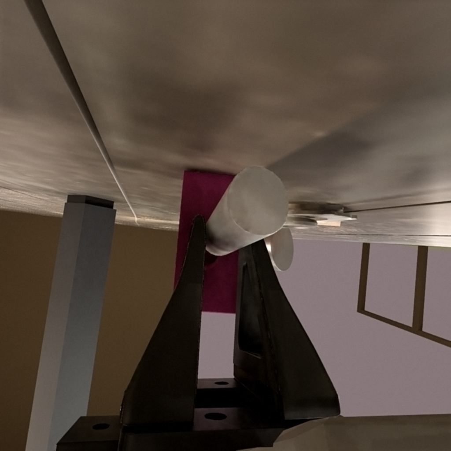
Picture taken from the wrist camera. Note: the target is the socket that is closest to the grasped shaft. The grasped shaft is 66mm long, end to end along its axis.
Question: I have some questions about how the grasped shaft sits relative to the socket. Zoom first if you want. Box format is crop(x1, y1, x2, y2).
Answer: crop(170, 180, 280, 290)
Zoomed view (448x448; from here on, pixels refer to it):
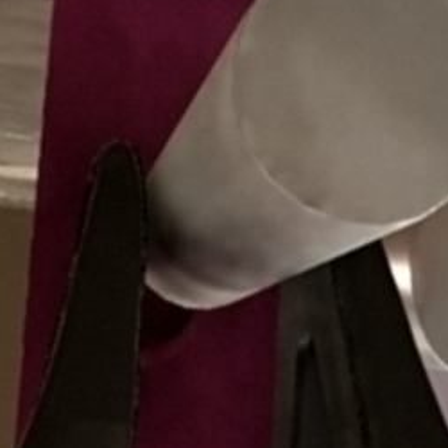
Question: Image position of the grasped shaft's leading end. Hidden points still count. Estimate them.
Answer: (197, 233)
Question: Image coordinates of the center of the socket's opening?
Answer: (134, 294)
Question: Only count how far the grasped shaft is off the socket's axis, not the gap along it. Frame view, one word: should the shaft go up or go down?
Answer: down
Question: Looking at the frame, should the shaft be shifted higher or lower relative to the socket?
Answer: Lower
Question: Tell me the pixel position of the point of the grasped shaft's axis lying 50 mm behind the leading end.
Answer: (316, 138)
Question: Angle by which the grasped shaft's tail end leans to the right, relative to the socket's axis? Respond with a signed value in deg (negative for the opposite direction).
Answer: 10
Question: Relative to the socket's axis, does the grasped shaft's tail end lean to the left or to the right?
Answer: right
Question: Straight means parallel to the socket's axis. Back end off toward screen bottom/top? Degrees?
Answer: Toward screen top, 9°
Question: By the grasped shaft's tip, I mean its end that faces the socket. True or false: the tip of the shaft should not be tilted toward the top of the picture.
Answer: False
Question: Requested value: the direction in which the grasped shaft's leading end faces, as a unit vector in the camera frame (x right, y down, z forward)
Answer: [-0.23, 0.20, 0.95]
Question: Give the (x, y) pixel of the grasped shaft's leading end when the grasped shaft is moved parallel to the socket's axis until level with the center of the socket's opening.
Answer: (194, 234)
